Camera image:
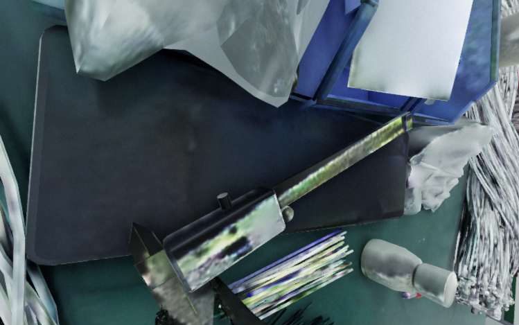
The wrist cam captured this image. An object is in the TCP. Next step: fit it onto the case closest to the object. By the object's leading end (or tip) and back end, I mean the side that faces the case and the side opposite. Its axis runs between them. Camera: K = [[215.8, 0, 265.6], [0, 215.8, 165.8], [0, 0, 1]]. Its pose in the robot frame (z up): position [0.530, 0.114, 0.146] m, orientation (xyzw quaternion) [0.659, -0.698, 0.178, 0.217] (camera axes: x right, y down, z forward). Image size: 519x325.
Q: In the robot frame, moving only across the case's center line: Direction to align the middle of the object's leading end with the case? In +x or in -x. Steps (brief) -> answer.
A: Move down in the image ≈ -4.3 mm, along [-0.99, 0.13, 0.00]
Move away from the camera ≈ 0.4 mm, along [-0.13, -0.99, 0.00]
x: -4.3 × -0.99 + 0.4 × -0.13 = 4.2 mm
So: +x

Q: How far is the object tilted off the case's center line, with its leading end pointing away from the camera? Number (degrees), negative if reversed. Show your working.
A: If it were straight, the object would be seen about 47° from end-on
It's seen about 47° from end-on
Its back end leans 47 - 47 = 0°
So: 0

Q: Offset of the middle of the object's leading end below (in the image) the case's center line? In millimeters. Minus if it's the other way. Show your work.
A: Leading end at [322, 173], case at [312, 166]
Gap along the axis ≈ 11.0 mm
Pushed straight on, it lands at [311, 172]
Its miss has a component of 5.5 px down in the image
Scale that way ≈ 1.29 px/mm
Offset = 5.5 / 1.29 = 4.3 mm
So: 4.3

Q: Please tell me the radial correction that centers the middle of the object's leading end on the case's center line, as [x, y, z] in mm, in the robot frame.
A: [4.2, -0.9, 0.0]

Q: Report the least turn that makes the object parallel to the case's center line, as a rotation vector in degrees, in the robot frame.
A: [2, 5, 0]

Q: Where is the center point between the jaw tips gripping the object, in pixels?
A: [189, 296]

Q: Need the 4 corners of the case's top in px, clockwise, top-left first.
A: [42, 16], [410, 131], [404, 218], [23, 270]

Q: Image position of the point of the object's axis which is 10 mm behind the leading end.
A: [332, 175]

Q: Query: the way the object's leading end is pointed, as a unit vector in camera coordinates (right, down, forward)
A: [-0.52, -0.13, 0.85]

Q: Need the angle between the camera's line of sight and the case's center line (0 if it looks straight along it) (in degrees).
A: 45

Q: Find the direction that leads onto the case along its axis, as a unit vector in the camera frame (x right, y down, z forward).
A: [-0.54, -0.04, 0.84]

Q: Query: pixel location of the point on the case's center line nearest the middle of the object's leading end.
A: [323, 167]
